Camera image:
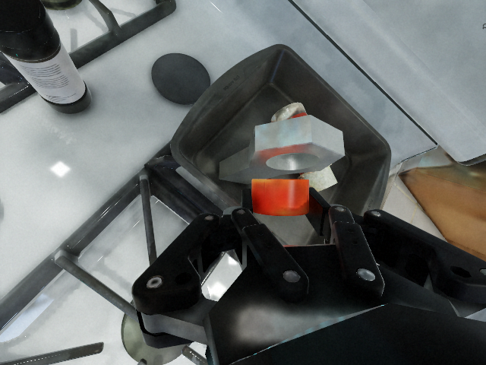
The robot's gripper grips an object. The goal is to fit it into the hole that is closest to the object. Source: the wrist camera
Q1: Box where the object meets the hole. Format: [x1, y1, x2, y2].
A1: [220, 90, 360, 230]
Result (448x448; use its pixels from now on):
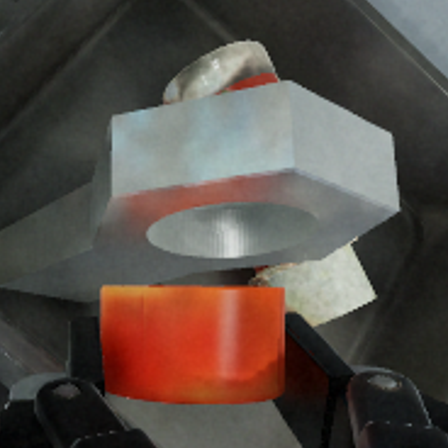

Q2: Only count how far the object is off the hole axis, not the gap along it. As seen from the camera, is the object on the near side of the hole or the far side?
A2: near

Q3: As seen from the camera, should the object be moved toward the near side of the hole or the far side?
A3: far

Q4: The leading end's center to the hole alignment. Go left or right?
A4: right

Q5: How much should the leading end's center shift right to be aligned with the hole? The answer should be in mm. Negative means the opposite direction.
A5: 10.1

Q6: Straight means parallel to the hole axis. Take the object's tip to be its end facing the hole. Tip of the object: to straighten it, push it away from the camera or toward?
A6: Away

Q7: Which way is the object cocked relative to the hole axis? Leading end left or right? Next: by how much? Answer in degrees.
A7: 3° right

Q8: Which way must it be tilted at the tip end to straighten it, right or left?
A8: left

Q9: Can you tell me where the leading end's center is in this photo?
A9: (191, 286)

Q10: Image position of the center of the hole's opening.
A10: (230, 233)

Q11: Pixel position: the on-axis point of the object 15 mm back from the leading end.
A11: (190, 349)

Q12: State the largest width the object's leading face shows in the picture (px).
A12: 184

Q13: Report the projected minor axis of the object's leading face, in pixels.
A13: 2

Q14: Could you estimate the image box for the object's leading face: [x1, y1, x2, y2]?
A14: [101, 285, 285, 287]

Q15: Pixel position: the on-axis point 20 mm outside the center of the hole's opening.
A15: (233, 307)

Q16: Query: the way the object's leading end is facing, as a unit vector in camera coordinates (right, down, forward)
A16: [0.01, -1.00, -0.02]

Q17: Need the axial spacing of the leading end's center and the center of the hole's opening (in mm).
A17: 18.1

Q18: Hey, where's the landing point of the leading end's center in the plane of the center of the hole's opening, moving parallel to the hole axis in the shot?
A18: (189, 214)

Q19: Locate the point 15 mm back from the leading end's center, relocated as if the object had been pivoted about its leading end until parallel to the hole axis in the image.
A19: (192, 348)
